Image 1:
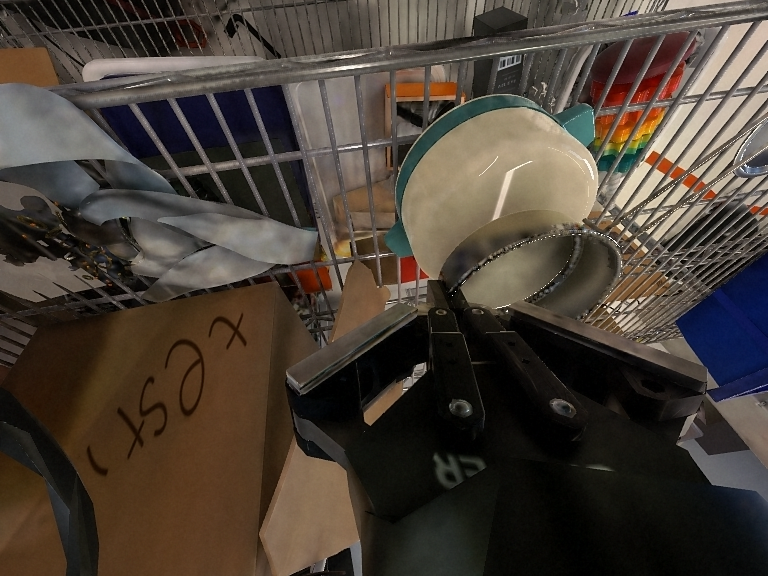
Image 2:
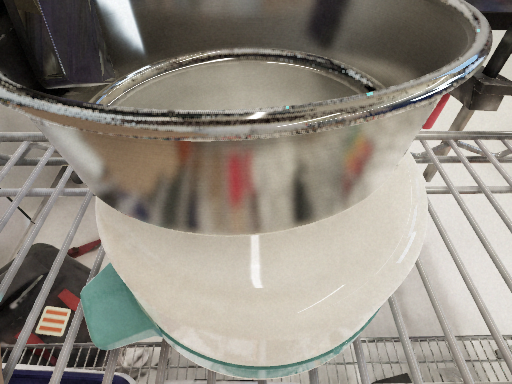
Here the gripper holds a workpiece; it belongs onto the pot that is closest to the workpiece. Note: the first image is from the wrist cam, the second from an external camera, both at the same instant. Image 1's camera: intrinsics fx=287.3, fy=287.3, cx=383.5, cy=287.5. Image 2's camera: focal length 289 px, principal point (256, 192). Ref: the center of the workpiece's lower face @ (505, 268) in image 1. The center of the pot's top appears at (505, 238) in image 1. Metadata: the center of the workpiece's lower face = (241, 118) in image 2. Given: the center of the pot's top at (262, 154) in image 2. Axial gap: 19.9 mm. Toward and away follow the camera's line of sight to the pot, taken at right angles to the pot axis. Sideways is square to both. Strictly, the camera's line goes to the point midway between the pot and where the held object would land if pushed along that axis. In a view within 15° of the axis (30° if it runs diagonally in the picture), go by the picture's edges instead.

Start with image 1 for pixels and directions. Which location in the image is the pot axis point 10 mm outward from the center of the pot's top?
(512, 248)
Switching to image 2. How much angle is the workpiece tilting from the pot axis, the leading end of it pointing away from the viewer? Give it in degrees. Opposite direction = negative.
-5
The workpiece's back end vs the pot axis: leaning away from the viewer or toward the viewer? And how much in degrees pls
away, 5 degrees
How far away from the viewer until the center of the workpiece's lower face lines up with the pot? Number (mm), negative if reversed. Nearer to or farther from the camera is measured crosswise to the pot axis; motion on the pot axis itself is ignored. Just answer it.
7
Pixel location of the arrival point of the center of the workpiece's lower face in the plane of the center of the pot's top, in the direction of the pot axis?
(242, 167)
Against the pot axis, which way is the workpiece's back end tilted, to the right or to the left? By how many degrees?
left, 2 degrees
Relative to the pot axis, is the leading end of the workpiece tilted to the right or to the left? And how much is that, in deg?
right, 2 degrees
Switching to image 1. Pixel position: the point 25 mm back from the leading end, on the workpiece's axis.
(523, 298)
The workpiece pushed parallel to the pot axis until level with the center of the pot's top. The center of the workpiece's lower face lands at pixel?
(492, 246)
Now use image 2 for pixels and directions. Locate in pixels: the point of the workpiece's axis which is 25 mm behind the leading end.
(235, 23)
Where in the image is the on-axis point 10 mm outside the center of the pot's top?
(263, 132)
